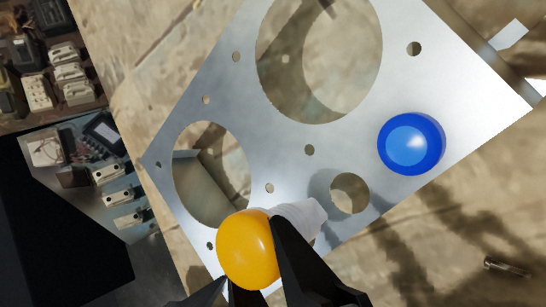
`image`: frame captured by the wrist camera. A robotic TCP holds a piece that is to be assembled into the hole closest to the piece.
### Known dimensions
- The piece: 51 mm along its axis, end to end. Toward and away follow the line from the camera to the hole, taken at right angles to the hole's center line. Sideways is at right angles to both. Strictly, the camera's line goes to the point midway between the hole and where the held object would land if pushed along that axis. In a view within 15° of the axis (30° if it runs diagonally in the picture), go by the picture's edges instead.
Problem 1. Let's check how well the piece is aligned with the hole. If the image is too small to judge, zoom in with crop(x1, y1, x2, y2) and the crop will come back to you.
crop(210, 117, 400, 307)
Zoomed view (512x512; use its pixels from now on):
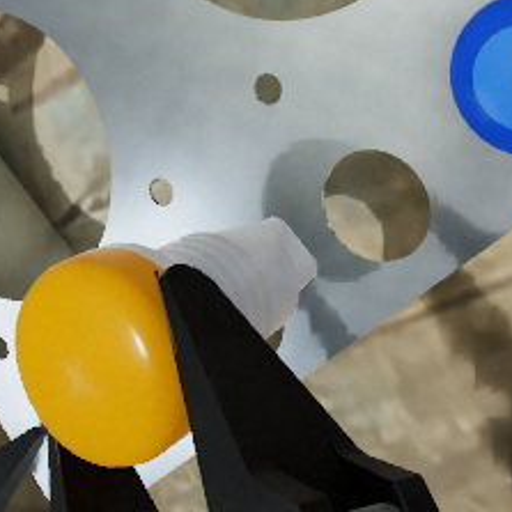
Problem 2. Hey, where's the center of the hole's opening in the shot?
[374, 206]
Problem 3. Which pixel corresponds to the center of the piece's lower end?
[277, 263]
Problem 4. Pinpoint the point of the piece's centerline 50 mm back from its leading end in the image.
[78, 373]
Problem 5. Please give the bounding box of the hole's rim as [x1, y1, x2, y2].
[322, 149, 430, 262]
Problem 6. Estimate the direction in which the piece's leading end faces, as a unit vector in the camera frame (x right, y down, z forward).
[0.58, -0.14, 0.80]
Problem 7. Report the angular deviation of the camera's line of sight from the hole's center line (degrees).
28°
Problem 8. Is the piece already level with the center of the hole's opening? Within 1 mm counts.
no
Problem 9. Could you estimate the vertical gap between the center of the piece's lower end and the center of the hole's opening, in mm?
30.3 mm
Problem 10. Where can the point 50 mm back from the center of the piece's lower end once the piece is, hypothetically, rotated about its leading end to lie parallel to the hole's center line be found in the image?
[84, 379]
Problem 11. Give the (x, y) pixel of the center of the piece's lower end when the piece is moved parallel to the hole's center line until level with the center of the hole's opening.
[353, 217]
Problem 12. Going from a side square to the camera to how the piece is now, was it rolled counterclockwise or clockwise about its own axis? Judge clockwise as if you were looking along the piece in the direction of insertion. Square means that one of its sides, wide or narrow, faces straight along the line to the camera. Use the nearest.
counterclockwise
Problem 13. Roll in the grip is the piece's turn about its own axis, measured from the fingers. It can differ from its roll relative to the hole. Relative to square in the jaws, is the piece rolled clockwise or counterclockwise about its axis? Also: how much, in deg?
clockwise, 1°
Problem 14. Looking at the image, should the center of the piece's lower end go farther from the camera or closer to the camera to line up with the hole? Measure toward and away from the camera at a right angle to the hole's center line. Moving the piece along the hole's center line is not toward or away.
closer
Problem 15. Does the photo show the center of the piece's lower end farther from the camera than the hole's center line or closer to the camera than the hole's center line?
farther
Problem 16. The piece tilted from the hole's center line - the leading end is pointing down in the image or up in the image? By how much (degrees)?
down, 1°
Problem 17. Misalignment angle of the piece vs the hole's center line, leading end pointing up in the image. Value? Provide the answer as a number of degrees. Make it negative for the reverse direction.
-1
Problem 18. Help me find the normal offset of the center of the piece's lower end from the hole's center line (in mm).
5.0 mm
